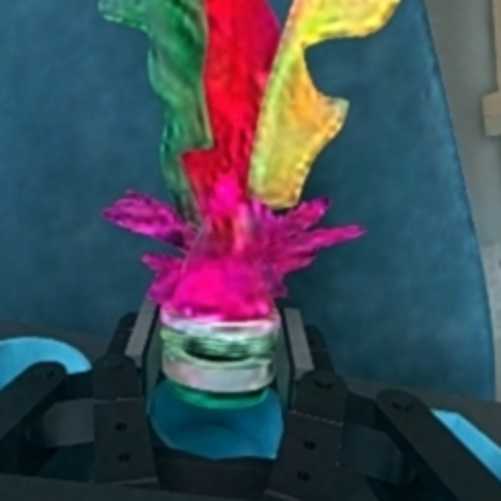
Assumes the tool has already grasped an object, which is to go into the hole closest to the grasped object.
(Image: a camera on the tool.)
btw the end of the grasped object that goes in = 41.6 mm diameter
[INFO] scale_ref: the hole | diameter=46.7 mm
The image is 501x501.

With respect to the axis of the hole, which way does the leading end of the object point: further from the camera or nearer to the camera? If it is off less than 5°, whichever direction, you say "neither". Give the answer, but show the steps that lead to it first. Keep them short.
If it were straight, the object would be seen about 53° from end-on
It's seen about 68° from end-on
Its back end leans 68 - 53 = 15° further from the camera, so its leading end points nearer to the camera
Answer: Nearer

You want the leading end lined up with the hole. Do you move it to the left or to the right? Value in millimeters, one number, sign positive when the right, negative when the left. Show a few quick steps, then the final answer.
Leading end at (216, 387), hole at (221, 412)
Gap along the axis ≈ 10.1 mm
Pushed straight in, it lands at (213, 411)
Its miss has a component of 8.1 px to the left
Scale that way ≈ 2.88 px/mm
Offset = 8.1 / 2.88 = 2.8 mm
Answer: 2.8

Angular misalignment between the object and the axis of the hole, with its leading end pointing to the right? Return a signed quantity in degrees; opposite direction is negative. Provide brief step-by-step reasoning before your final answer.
Leading end at (216, 387)
50 mm back along its center line: (222, 243)
If it were straight, that would be at (233, 255)
The difference has a component of 13.3 px to the left
At about 3.05 px/mm, that's 13.3 / 3.05 = 4.4 mm
Its back end leans asin(4.4 / 50) = 5° that way, so its leading end points to the right
Answer: 5

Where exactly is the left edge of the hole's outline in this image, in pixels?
(156, 399)

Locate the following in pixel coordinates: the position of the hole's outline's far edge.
(226, 372)

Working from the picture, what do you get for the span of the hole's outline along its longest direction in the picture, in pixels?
136

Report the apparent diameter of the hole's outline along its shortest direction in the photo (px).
90

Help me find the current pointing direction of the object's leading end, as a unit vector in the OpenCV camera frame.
[-0.04, 1.00, 0.03]

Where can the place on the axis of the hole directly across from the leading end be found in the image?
(224, 388)
